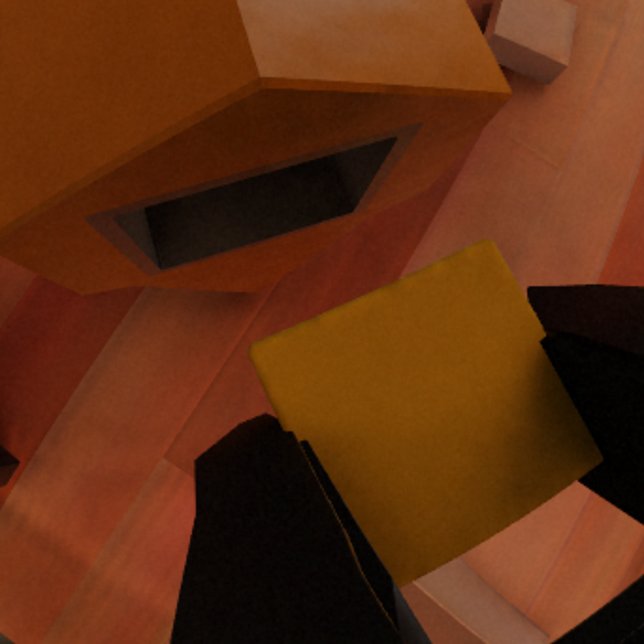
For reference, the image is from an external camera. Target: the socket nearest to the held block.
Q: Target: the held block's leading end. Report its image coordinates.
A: (359, 315)

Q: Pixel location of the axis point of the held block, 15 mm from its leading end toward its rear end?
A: (413, 419)

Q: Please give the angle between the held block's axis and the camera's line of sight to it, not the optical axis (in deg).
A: 83 degrees

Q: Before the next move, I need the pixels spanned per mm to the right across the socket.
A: 7.2

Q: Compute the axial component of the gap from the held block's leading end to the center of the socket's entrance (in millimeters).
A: 17.6 mm

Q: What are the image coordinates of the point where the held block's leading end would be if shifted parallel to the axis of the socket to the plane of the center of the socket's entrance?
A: (313, 190)

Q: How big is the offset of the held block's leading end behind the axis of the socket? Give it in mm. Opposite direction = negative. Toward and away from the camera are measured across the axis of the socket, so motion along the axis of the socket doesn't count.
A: -3.0

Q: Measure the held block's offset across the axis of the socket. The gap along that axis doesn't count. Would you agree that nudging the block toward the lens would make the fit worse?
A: Yes

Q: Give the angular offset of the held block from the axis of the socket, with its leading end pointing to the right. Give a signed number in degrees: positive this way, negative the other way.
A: -5

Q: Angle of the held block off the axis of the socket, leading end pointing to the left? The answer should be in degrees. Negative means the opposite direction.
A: 5

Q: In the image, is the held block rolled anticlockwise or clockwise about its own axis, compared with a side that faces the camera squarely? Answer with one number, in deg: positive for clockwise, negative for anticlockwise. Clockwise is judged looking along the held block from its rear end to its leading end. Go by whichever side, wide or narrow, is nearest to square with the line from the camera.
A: 11

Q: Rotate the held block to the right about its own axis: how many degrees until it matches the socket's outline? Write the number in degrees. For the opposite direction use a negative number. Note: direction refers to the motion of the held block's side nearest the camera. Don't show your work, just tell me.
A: 0

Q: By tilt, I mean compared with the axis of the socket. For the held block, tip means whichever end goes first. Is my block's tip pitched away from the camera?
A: Yes.

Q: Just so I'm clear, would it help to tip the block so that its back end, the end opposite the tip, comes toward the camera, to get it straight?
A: No
